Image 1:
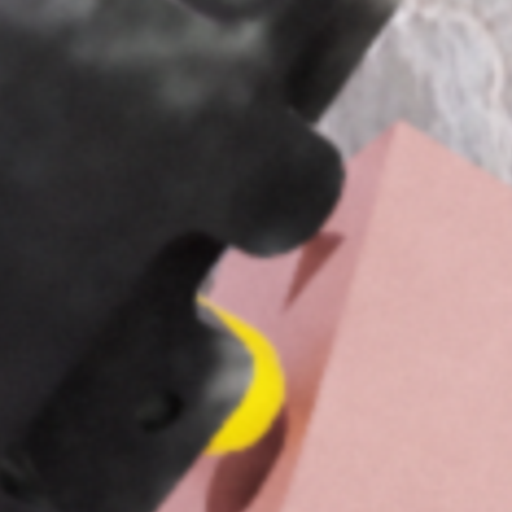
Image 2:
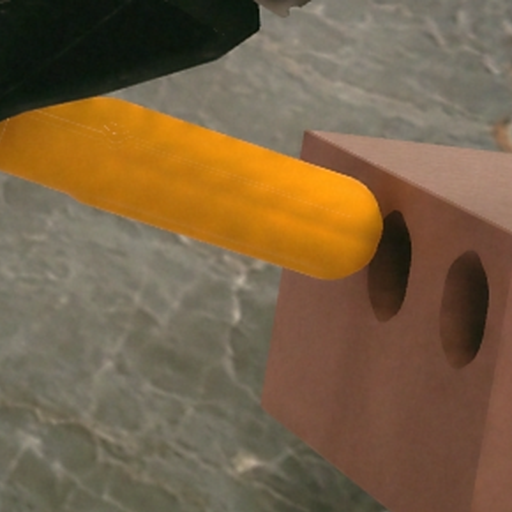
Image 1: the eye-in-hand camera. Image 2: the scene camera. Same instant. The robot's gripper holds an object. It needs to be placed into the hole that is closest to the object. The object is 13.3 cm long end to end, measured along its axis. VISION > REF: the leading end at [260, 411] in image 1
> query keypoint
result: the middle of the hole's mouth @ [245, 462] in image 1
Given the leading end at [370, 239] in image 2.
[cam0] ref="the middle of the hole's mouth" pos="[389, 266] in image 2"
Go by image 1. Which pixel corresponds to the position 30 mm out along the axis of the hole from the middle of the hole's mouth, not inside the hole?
[33, 348]
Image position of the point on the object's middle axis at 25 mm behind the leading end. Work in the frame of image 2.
[238, 196]
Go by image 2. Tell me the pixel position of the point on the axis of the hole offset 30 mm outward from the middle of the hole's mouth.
[211, 248]
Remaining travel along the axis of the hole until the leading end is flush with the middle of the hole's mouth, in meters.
0.002 m
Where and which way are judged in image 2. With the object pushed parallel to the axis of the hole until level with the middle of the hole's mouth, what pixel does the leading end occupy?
[379, 240]
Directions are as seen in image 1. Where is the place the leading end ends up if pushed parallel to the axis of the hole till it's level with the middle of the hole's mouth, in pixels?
[271, 417]
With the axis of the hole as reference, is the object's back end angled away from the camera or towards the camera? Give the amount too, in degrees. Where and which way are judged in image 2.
8.0 deg towards
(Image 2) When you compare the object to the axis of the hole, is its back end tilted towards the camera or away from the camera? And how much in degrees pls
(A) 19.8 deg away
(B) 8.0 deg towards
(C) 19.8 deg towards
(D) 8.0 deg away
B
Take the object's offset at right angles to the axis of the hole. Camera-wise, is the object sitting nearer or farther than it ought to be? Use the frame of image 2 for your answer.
farther
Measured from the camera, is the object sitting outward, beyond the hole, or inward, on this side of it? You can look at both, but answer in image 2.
Outward
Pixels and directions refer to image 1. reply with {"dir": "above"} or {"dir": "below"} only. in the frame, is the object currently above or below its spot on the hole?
{"dir": "above"}
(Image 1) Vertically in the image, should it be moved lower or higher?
Lower
